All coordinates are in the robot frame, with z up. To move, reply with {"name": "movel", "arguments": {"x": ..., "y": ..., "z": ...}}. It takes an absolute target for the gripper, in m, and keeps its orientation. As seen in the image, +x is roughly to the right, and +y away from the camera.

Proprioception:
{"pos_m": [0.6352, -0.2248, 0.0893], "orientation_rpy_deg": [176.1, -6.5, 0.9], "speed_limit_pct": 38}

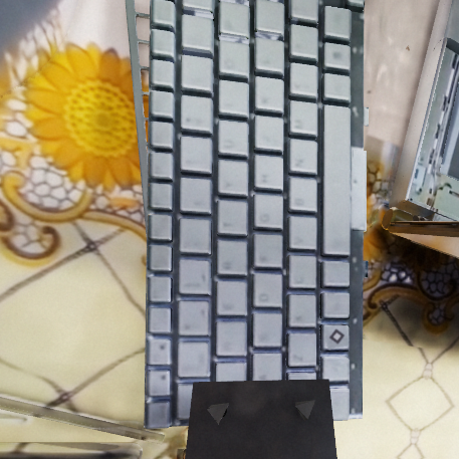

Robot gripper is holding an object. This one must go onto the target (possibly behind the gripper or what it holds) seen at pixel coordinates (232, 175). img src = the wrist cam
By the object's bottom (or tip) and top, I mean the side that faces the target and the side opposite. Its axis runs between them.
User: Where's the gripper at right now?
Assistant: [0.6352, -0.2248, 0.0893]
